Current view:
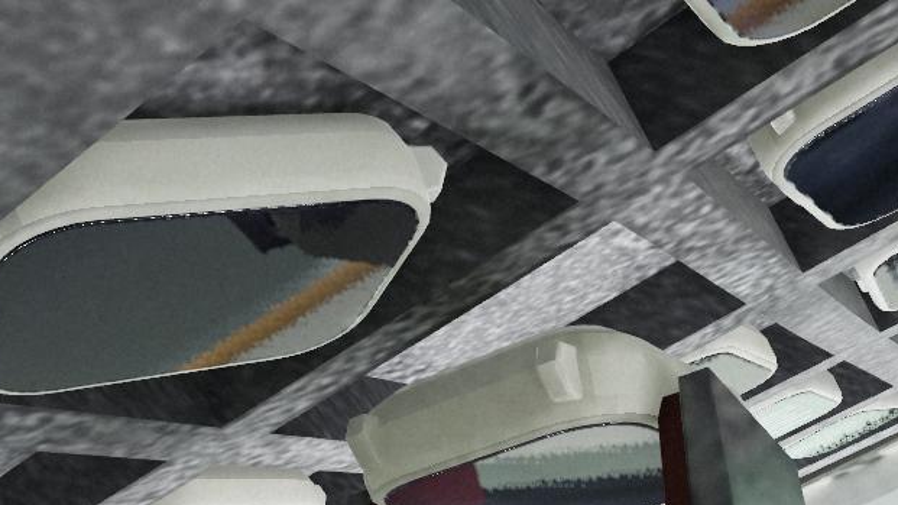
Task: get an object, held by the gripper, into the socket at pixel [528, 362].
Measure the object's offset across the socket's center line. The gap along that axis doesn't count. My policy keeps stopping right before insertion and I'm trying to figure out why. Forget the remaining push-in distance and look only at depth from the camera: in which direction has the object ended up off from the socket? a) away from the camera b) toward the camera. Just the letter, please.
b

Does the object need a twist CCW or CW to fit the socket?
It needs a 2° twist CW.

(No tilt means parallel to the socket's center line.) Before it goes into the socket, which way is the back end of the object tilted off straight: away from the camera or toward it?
The back end is tilted 3° toward the camera.

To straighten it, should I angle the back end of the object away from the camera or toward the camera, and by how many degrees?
Away from the camera, 3 degrees

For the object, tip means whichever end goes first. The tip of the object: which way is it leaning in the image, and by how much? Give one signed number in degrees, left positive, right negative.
-12°

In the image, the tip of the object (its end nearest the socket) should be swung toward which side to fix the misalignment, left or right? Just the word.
left

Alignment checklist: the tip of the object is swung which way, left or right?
right
